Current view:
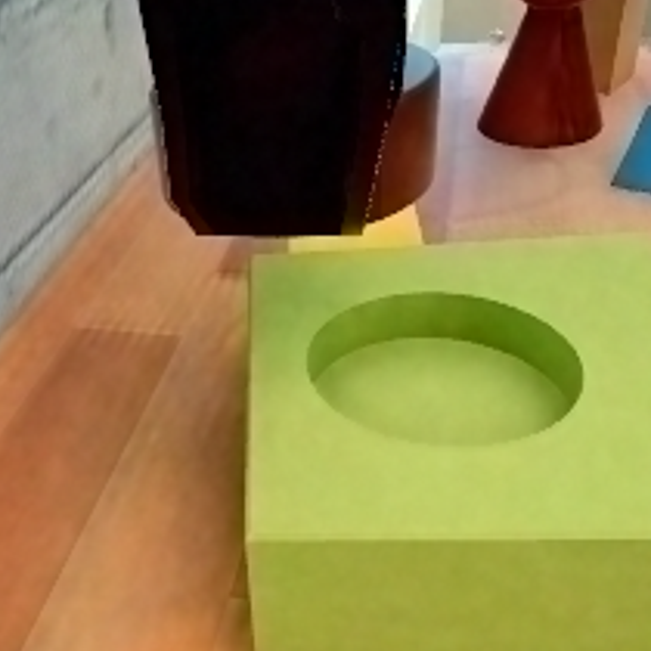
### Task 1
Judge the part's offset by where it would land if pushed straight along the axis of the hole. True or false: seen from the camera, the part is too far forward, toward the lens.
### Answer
False
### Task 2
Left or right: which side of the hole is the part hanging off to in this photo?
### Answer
left
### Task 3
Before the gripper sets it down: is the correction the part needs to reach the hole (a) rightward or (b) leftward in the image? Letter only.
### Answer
a
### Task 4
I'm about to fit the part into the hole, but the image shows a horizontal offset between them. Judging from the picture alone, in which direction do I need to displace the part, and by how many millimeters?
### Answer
Right, 22 mm.
